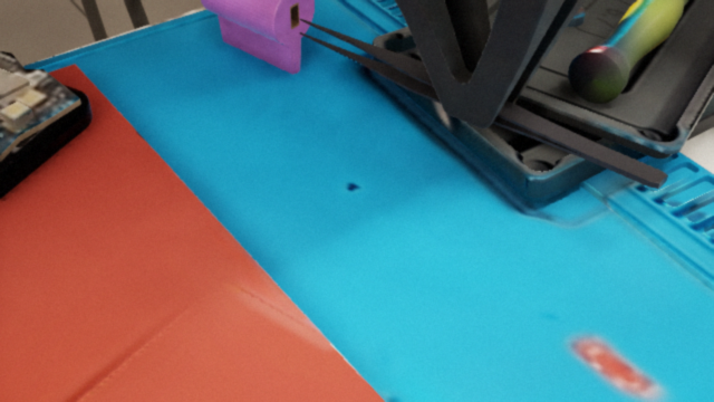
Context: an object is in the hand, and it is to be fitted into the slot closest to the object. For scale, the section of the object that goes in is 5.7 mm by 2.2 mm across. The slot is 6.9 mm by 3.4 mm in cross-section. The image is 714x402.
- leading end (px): (300, 26)
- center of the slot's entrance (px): (294, 16)
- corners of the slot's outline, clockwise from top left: (290, 8), (297, 4), (298, 23), (291, 27)
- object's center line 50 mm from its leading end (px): (425, 79)
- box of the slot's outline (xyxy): [290, 4, 298, 27]
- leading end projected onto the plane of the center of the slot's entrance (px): (294, 23)
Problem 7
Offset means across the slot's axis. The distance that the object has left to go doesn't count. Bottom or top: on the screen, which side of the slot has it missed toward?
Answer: bottom
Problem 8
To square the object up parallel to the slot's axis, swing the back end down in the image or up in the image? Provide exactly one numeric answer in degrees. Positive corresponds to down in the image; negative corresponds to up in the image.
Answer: 1
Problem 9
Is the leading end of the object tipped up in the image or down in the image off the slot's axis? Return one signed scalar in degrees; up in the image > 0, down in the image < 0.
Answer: -1
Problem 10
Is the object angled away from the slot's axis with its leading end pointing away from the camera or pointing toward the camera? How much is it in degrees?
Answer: away, 1 deg
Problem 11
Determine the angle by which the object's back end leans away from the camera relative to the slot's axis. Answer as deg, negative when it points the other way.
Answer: -1
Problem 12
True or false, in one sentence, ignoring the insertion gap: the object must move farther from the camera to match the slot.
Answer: False, it must not move farther from the camera.
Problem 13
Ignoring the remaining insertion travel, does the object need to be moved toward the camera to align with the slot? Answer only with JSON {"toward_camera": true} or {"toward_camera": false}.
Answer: {"toward_camera": true}
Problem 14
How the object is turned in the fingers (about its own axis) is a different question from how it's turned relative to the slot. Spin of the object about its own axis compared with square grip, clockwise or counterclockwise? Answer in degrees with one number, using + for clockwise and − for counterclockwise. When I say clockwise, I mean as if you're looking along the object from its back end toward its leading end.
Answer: 7
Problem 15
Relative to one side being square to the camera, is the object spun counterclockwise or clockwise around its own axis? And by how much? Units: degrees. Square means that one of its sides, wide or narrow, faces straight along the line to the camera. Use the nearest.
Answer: counterclockwise, 31 deg
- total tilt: 1 deg
